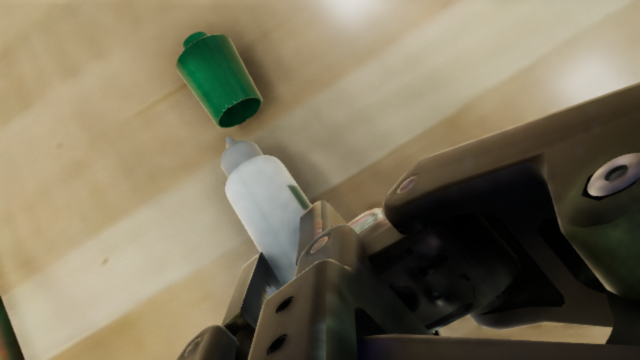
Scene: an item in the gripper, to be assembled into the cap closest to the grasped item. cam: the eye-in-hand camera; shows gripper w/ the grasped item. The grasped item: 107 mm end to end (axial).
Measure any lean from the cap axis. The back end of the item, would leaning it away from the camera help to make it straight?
Yes

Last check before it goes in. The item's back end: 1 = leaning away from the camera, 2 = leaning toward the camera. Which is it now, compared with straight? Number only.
2

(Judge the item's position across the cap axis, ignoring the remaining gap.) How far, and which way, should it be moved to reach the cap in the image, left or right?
7 mm right

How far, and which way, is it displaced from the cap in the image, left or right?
7 mm left
